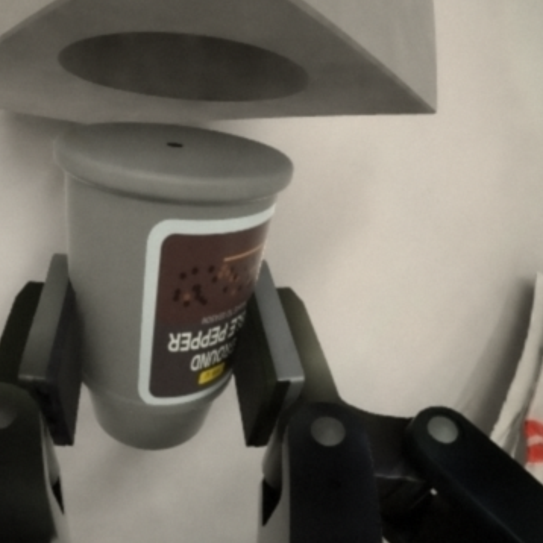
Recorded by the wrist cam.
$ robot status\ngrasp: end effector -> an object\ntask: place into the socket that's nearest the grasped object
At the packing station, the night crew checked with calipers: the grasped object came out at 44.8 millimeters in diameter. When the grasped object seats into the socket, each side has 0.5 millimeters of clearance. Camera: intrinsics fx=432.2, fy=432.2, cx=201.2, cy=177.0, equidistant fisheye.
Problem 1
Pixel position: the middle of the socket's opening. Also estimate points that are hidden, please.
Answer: [183, 75]

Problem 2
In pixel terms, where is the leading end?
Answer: [175, 141]

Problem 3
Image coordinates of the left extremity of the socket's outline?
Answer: [61, 66]

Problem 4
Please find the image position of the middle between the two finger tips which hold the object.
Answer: [161, 283]

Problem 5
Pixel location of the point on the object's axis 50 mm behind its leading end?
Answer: [152, 352]

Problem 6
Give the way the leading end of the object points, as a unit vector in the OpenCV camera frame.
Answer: [0.13, -0.95, -0.28]

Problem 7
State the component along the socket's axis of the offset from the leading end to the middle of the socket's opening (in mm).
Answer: 11.9 mm

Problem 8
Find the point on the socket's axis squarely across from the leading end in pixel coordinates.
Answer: [177, 139]

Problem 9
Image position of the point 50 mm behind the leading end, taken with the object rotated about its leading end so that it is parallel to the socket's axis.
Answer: [155, 391]

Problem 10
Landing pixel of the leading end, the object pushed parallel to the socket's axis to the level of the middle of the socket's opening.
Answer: [181, 79]

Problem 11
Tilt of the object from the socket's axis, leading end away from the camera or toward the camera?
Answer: Toward

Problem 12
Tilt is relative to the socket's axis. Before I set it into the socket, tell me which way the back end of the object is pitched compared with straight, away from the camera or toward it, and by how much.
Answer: Away from the camera by 18°

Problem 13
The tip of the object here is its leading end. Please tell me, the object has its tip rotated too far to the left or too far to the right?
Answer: Too far to the right.

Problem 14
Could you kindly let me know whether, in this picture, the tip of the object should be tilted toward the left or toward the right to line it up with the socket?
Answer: The tip should be tilted toward the left.

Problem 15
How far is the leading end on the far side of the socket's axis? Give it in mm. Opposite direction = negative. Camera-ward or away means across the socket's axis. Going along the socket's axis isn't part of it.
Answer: +3.0

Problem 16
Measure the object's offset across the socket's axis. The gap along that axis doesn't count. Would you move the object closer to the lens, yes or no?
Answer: Yes
